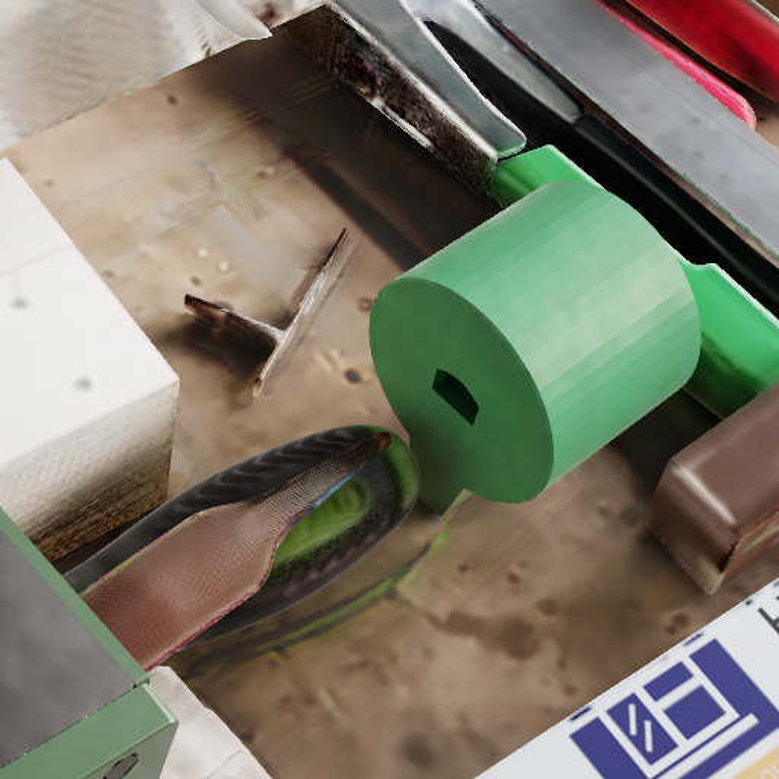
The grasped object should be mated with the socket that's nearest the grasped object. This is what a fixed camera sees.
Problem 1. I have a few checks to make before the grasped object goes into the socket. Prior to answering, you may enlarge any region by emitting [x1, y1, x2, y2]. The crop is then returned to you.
[270, 270, 530, 530]
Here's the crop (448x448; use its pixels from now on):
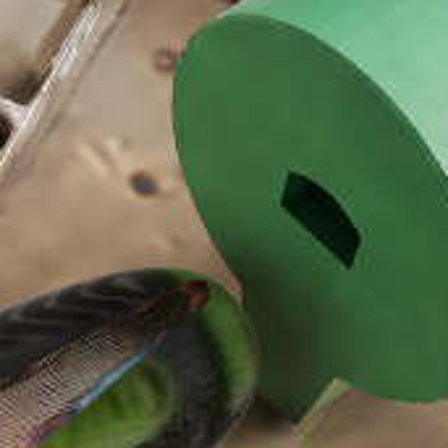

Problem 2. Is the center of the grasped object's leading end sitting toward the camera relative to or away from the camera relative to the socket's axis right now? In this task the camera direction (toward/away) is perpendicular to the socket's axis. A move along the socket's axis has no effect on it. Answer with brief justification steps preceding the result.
Leading end at (204, 287), socket at (321, 215)
Gap along the axis ≈ 18.3 mm
Pushed straight in, it lands at (302, 219)
Its miss has a component of 17.9 px away from the camera
Scale that way ≈ 3.86 px/mm
Offset = 17.9 / 3.86 = 4.6 mm
Final answer: Away

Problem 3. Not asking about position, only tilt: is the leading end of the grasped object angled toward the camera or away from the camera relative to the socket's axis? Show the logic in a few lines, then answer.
Leading end at (204, 287)
30 mm back along its center line: (30, 406)
If it were straight, that would be at (33, 405)
The difference has a component of 3.2 px away from the camera
At about 3.34 px/mm, that's 3.2 / 3.34 = 1.0 mm
Its rear end leans asin(1.0 / 30) = 2° that way, so its leading end points toward the camera
Final answer: Toward

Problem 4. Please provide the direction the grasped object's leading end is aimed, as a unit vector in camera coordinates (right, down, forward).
[0.74, -0.49, 0.46]

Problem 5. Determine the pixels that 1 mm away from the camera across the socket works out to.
3.9

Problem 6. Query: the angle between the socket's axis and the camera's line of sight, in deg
59°

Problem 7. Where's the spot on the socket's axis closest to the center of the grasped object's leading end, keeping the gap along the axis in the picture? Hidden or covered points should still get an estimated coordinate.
(222, 283)
